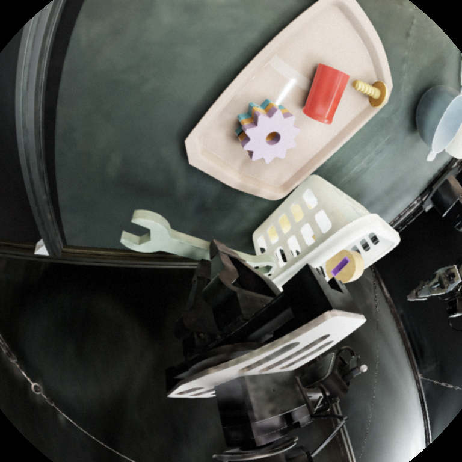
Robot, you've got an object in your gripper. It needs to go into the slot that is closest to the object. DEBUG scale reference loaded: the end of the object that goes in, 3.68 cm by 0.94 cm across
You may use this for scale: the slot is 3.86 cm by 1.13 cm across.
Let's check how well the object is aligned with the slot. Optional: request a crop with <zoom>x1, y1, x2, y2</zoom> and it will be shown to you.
<zoom>160, 160, 430, 430</zoom>
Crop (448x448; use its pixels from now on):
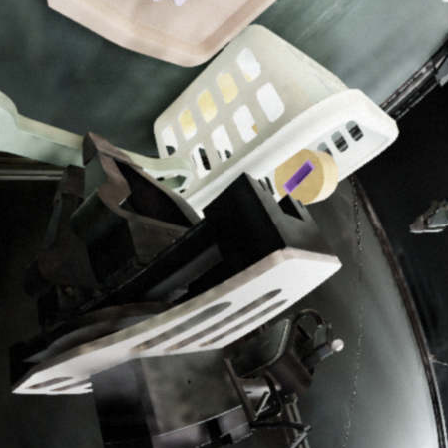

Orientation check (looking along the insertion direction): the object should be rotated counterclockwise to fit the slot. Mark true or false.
True

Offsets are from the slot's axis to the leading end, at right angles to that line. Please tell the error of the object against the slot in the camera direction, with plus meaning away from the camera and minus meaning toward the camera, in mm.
+5 mm

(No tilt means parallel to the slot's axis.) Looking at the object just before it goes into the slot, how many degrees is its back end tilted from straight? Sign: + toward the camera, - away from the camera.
+2.5°

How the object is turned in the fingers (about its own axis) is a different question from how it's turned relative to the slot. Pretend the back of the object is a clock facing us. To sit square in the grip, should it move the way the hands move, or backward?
It should move backward, 13.7°.

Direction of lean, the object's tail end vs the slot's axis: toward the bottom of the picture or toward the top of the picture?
Up

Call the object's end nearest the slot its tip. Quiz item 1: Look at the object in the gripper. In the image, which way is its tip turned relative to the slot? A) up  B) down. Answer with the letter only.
B
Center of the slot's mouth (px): (298, 176)
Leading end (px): (182, 182)
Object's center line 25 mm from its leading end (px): (158, 175)
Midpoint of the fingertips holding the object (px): (85, 150)
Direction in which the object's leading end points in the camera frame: [0.77, 0.30, 0.56]

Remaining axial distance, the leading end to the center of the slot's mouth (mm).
Unclear at this size: about 177 to 218 mm. A closer look would help.
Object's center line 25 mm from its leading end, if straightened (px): (156, 182)
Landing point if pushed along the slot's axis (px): (295, 176)
